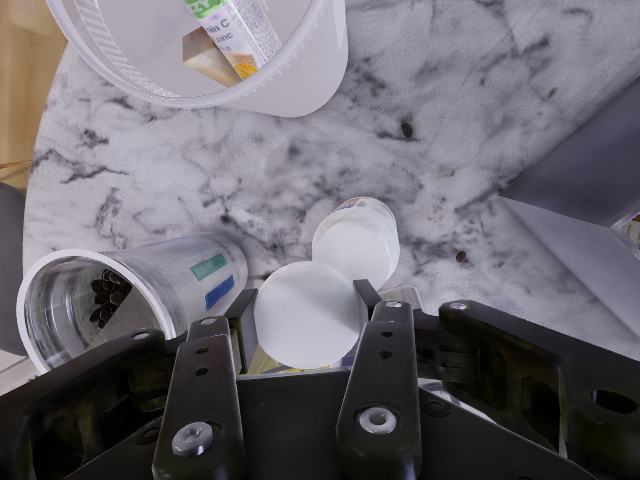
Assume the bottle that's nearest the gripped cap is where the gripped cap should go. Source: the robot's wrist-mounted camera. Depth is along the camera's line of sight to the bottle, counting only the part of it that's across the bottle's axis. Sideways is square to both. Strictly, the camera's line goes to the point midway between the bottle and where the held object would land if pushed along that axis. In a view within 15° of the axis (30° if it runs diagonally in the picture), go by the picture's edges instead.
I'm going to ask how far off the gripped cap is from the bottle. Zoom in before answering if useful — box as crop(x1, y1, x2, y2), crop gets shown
crop(210, 190, 440, 420)
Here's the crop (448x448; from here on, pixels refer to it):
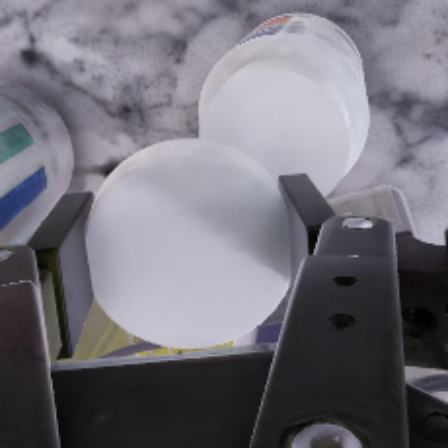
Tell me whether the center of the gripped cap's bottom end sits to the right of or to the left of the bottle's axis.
Left
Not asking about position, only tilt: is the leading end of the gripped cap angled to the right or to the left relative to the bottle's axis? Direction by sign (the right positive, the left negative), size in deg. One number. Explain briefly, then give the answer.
Leading end at [189, 233]
10 mm back along its center line: [189, 255]
If it were straight, that would be at [178, 254]
The difference has a component of 9.9 px to the right
At about 4.63 px/mm, that's 9.9 / 4.63 = 2.1 mm
Its back end leans asin(2.1 / 10) = 12° that way, so its leading end points to the left
Answer: -12
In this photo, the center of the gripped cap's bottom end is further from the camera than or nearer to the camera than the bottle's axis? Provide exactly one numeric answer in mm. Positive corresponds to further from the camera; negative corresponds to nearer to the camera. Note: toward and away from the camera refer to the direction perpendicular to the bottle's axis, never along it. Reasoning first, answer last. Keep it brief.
Leading end at [189, 233], bottle at [272, 143]
Gap along the axis ≈ 29.4 mm
Pushed straight on, it lands at [215, 186]
Its miss has a component of 63.0 px further from the camera
Scale that way ≈ 3.41 px/mm
Offset = 63.0 / 3.41 = 18.5 mm
Answer: 18.5
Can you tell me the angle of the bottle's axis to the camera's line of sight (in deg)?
19
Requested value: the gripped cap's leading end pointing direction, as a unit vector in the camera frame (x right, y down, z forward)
[-0.02, -0.25, 0.97]
